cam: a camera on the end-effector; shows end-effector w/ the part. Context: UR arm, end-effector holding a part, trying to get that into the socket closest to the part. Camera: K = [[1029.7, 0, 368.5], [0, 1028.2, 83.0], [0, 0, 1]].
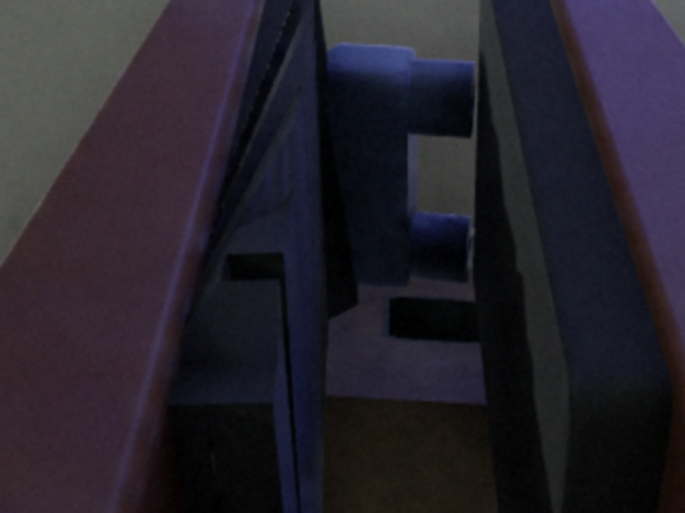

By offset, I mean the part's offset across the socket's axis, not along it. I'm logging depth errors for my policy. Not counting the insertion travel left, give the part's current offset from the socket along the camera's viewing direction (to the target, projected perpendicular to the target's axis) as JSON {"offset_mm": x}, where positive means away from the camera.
{"offset_mm": -8.6}

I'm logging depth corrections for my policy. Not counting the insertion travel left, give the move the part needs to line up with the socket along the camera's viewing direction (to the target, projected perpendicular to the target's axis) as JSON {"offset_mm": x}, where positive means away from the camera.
{"offset_mm": 8.6}

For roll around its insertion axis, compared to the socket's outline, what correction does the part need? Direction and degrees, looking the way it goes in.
Counterclockwise 9.7°

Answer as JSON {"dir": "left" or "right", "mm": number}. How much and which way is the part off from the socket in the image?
{"dir": "left", "mm": 4.3}

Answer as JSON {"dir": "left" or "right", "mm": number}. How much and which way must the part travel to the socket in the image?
{"dir": "right", "mm": 4.3}

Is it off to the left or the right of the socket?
left

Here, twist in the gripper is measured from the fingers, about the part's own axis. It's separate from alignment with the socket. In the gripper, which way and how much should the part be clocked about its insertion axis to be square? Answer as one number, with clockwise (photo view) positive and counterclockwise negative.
-8.3°

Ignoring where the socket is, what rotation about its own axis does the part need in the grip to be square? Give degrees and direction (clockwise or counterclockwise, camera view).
8.3° counterclockwise

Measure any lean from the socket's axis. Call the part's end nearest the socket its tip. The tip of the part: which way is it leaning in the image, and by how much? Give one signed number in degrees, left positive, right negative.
-5.1°

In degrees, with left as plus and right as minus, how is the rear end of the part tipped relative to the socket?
+5.1°

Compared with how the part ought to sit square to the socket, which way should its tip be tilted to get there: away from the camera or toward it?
Toward it

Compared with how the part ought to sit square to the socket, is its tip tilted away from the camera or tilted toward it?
Away from the camera
